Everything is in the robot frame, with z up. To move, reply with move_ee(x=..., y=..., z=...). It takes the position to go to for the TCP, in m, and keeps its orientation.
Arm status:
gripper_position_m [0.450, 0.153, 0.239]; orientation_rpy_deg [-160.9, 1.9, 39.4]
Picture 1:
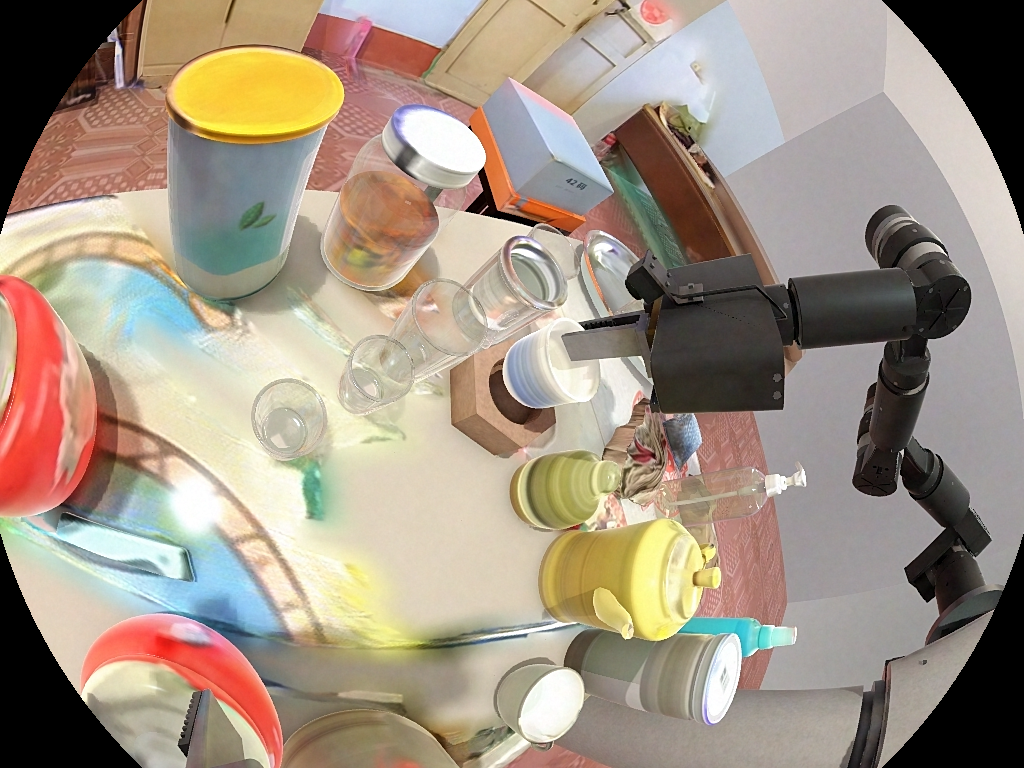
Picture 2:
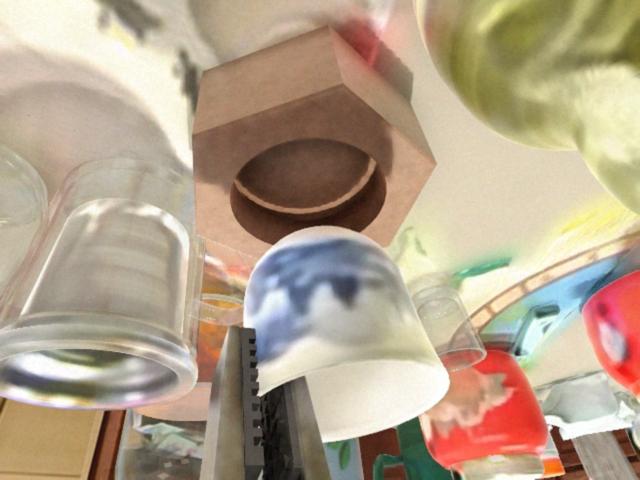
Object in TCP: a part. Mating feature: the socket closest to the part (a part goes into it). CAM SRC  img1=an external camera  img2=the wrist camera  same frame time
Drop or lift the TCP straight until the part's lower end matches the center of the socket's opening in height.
move_ee(x=0.450, y=0.153, z=0.219)
